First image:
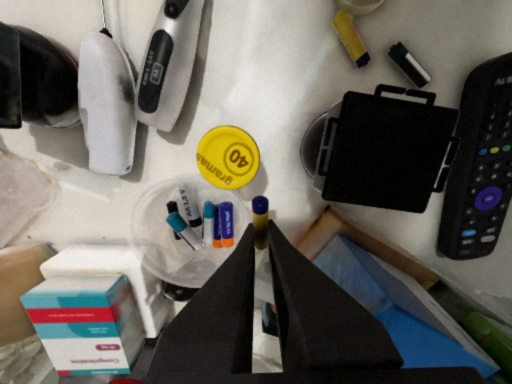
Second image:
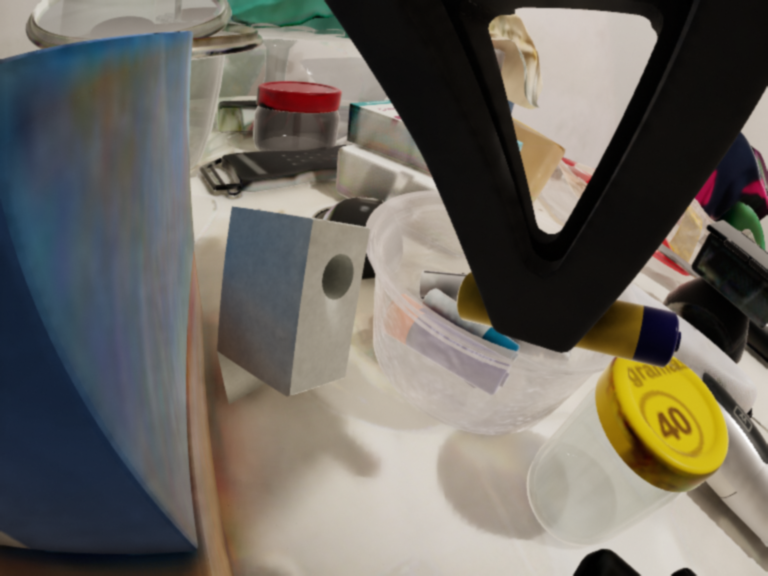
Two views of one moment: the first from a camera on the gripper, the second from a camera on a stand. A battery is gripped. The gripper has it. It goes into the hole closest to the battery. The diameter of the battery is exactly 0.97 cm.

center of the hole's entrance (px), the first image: (269, 267)
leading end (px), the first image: (261, 244)
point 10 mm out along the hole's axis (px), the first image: (269, 259)
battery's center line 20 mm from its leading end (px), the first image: (260, 225)
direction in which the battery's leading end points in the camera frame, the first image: [0.04, 0.80, 0.60]
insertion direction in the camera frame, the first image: [0.03, 0.83, 0.55]
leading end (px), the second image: (465, 295)
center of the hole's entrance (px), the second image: (338, 276)
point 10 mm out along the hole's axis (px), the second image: (373, 287)
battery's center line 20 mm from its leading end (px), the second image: (564, 316)
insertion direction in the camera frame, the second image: [-0.81, -0.23, 0.53]
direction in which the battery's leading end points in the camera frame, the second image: [-0.81, -0.19, 0.56]
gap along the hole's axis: 28 mm
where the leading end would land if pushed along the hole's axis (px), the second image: (355, 266)
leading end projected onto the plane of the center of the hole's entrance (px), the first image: (261, 267)
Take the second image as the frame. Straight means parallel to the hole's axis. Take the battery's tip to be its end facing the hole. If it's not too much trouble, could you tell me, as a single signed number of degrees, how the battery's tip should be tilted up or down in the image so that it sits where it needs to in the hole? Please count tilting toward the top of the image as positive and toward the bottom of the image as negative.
+3°
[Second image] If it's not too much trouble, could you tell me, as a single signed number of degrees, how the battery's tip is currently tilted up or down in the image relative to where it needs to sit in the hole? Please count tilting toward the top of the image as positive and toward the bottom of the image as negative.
-3°
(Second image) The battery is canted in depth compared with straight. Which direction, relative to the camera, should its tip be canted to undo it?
Toward the camera
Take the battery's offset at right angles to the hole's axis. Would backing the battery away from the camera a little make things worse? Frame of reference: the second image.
Yes
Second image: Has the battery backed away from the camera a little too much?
Yes
